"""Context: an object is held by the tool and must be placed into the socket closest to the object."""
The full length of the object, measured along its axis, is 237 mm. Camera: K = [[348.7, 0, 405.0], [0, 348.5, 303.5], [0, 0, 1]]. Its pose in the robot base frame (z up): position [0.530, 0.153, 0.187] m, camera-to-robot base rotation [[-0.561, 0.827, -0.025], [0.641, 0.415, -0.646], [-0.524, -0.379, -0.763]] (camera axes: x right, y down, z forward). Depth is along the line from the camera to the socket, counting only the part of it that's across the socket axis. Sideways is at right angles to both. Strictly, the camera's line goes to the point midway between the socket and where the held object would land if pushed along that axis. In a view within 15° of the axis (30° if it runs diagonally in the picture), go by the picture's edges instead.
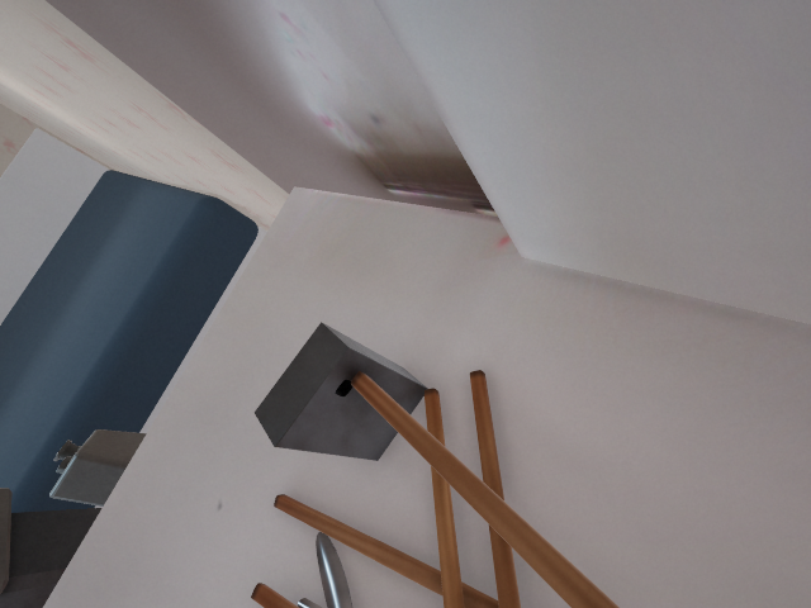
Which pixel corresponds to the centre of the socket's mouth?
[344, 388]
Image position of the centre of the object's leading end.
[358, 378]
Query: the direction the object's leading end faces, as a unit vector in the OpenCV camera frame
[-0.63, -0.37, 0.69]
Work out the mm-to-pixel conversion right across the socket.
2.3
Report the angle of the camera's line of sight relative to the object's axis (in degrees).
48°
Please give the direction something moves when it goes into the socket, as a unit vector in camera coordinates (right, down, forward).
[-0.64, -0.42, 0.65]
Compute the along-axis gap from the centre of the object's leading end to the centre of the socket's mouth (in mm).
1.2 mm
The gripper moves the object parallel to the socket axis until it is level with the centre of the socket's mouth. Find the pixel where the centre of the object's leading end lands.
[357, 377]
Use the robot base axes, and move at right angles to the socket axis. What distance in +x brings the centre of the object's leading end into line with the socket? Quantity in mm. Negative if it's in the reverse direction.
6.7
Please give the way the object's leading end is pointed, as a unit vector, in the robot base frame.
[0.03, -1.00, -0.06]
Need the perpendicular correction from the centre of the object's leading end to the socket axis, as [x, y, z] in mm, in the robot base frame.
[6.7, 0.0, 2.9]
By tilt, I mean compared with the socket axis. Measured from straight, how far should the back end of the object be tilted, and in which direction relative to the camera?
4°, away from the camera
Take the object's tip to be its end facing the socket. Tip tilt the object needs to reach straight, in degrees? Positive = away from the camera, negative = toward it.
-4°
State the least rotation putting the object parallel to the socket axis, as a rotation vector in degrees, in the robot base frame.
[-3, 0, -2]
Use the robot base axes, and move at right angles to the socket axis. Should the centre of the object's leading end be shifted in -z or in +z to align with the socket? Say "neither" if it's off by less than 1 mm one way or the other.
+z
